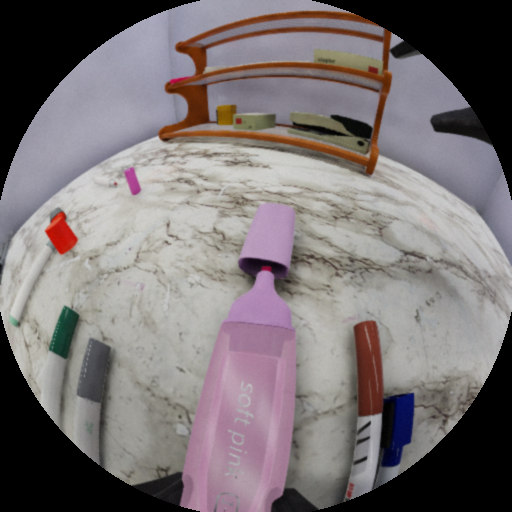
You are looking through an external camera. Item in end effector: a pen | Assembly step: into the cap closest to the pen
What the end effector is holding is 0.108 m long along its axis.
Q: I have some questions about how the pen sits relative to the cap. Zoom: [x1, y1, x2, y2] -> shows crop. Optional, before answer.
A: [210, 240, 330, 360]
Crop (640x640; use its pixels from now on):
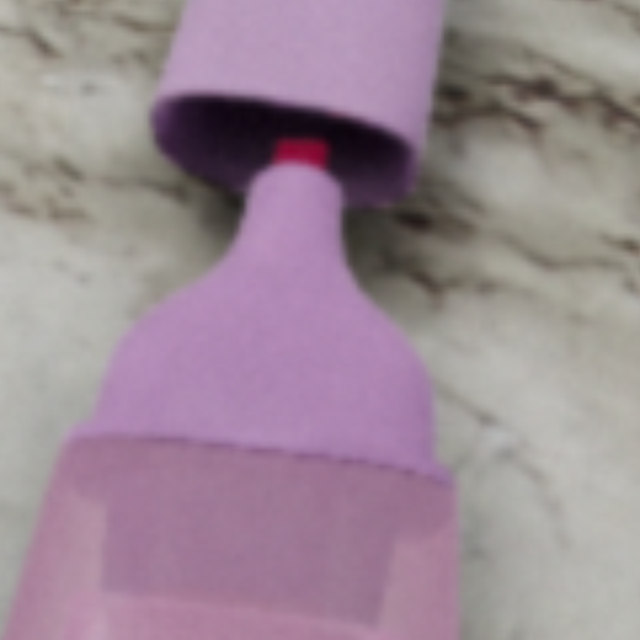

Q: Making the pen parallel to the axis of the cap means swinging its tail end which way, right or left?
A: left

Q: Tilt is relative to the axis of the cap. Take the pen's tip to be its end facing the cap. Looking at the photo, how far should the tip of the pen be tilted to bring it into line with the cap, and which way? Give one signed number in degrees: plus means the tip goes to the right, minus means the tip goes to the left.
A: 4.3°

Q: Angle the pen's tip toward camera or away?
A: toward

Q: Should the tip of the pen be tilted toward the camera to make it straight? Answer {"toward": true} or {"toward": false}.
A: {"toward": true}

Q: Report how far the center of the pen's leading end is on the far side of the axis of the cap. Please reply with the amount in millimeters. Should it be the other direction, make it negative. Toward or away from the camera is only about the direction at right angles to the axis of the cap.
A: -4.1

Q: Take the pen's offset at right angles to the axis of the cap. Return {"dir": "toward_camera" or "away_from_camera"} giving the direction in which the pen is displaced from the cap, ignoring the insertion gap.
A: {"dir": "toward_camera"}
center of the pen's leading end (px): (303, 141)
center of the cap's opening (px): (282, 154)
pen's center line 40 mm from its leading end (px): (236, 629)
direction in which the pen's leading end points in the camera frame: [0.13, -0.66, 0.74]
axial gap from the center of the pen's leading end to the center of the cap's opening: 1.1 mm
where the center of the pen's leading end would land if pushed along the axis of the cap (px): (305, 131)
